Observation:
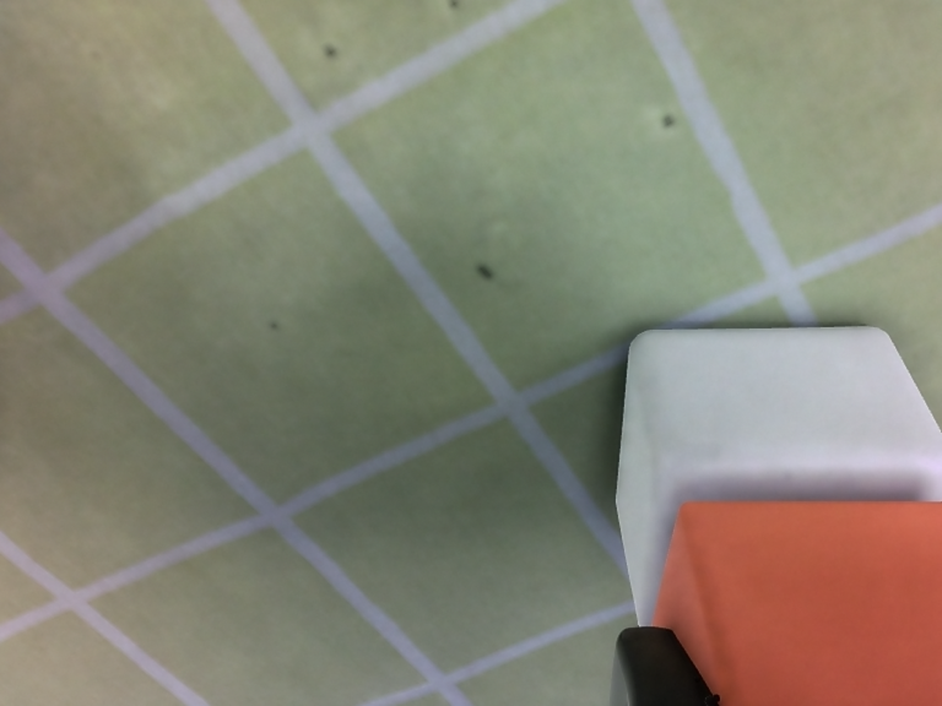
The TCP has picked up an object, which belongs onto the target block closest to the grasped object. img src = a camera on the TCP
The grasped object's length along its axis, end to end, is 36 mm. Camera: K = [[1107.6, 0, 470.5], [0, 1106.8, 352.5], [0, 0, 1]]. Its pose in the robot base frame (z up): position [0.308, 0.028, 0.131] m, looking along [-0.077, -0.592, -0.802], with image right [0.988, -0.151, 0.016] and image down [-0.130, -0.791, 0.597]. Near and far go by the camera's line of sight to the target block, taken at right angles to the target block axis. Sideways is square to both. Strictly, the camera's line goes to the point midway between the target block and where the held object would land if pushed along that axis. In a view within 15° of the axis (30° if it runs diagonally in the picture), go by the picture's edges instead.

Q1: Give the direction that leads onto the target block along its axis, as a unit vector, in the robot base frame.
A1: [0.00, 0.00, -1.00]

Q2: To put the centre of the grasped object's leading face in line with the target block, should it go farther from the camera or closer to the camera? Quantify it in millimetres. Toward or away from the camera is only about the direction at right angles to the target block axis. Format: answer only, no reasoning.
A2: 0.4 mm farther

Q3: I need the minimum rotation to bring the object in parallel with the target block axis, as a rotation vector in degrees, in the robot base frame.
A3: [-5, 0, 0]

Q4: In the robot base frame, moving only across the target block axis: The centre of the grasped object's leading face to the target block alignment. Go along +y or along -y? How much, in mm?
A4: 0.5 mm -y

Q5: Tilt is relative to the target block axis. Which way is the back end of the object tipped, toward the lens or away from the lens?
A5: Away from the lens

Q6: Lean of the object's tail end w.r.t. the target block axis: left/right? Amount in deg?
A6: 1.0° left

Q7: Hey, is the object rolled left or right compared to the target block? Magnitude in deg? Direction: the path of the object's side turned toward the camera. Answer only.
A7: 2.3° right

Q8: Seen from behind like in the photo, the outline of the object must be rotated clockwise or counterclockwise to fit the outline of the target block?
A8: counterclockwise
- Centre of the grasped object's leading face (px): (807, 599)
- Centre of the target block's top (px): (791, 564)
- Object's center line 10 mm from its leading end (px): (831, 676)
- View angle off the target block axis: 49.8°
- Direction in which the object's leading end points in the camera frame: [-0.03, -0.66, 0.75]
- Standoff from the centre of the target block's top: 5.8 mm
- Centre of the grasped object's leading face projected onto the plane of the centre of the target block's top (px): (794, 561)
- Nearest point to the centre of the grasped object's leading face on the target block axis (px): (804, 602)
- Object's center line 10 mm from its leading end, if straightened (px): (831, 672)
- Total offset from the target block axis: 0.6 mm
